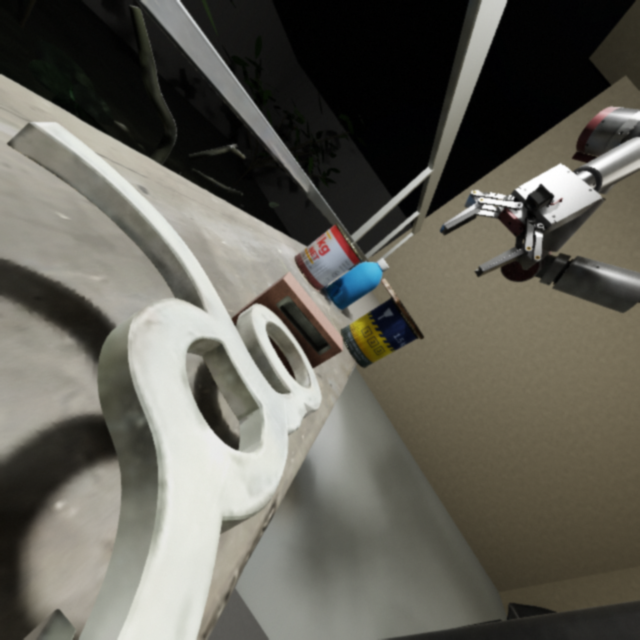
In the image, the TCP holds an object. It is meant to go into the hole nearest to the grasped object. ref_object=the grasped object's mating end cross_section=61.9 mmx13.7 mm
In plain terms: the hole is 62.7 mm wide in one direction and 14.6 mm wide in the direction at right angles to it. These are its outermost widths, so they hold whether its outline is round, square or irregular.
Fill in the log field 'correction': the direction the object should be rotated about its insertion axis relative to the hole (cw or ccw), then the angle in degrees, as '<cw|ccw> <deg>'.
ccw 2
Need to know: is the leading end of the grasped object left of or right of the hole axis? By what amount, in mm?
Left, 5.4 mm
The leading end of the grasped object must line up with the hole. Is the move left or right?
Right
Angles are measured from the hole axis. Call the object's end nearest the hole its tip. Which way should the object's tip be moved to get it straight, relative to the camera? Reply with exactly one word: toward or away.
toward
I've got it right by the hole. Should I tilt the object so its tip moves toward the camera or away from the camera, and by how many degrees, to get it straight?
Tip toward the camera, 20°
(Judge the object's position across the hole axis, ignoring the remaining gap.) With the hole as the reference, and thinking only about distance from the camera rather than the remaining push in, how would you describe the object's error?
Further from the camera than the target
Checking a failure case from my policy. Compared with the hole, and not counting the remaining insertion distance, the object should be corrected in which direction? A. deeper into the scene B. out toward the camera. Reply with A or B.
B
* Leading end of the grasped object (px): [292, 346]
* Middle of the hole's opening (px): [304, 326]
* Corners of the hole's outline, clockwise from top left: [279, 307], [290, 299], [328, 345], [317, 352]
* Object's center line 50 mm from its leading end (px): [279, 356]
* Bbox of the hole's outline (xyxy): [279, 299, 328, 352]
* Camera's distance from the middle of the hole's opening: 24.4 cm
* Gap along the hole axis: 9.0 mm
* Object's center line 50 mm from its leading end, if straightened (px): [282, 377]
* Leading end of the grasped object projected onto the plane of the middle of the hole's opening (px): [294, 341]
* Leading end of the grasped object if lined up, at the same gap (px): [303, 330]
